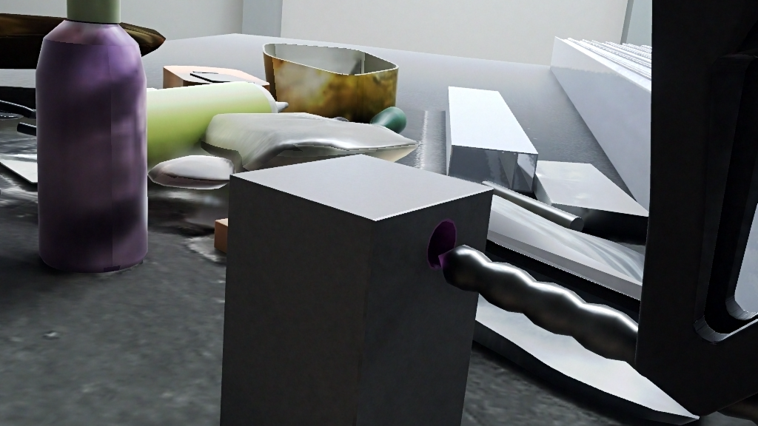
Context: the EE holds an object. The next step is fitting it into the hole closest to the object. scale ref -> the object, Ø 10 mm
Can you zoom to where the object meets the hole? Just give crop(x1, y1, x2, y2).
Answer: crop(370, 170, 610, 410)
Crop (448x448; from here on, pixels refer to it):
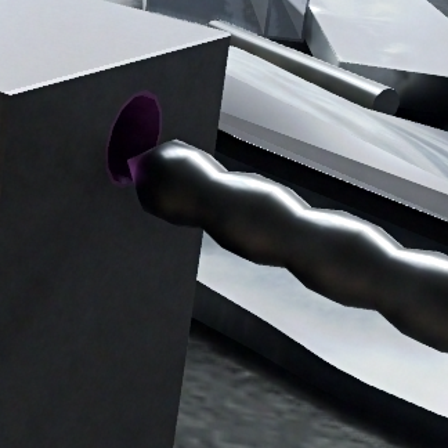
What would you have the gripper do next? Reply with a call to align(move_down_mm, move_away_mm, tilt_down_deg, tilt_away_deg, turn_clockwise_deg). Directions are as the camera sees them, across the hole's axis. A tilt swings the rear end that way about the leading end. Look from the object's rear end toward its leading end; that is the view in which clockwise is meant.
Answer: align(-2.8, 0.9, -5, 3, 0)
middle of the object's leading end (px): [127, 160]
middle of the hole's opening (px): [134, 139]
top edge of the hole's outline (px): [148, 95]
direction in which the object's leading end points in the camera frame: [-0.72, -0.31, 0.62]
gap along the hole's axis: 0.5 mm
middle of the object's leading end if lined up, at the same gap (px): [137, 140]
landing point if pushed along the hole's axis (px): [124, 159]
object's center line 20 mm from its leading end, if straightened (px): [265, 206]
